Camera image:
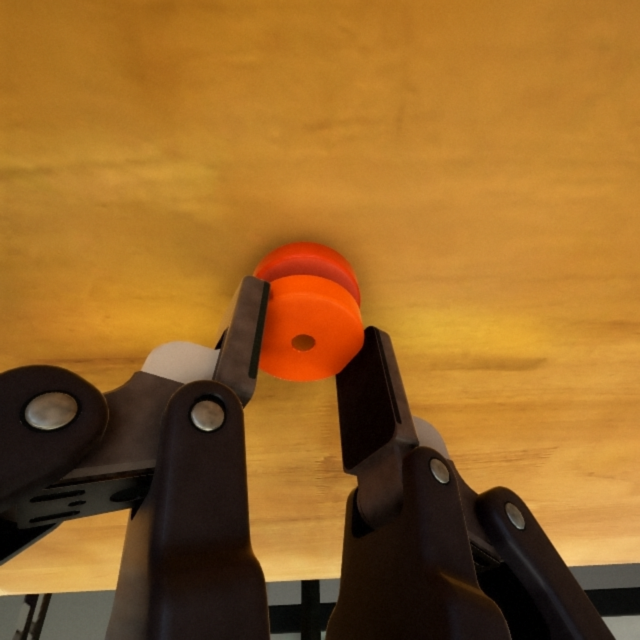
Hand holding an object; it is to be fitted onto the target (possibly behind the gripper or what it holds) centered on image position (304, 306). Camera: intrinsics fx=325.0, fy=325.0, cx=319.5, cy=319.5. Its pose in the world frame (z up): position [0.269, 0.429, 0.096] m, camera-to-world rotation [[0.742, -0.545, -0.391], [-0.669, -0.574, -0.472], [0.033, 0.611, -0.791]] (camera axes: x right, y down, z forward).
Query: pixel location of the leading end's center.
x=303, y=322
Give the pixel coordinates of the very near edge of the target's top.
x=305, y=254
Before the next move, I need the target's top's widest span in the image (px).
113 px
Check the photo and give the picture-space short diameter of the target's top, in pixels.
93 px
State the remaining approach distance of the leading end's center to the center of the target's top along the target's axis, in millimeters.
4.3 mm
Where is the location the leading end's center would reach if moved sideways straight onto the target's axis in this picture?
x=304, y=314
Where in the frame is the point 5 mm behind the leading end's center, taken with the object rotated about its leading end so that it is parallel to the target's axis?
x=303, y=332
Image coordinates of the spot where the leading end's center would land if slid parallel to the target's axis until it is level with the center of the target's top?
x=303, y=314
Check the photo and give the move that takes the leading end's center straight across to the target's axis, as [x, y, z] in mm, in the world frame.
[2.5, 2.0, 0.0]
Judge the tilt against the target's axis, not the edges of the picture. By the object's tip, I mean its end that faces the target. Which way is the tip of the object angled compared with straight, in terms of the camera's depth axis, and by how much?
Toward the camera, 2.9°
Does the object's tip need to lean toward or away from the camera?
It needs to lean away from the camera.
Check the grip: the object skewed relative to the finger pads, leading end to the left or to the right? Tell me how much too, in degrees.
Left, 0.1 degrees
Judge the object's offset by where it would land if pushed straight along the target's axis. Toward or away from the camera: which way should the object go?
Toward the camera
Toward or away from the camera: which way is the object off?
Away from the camera
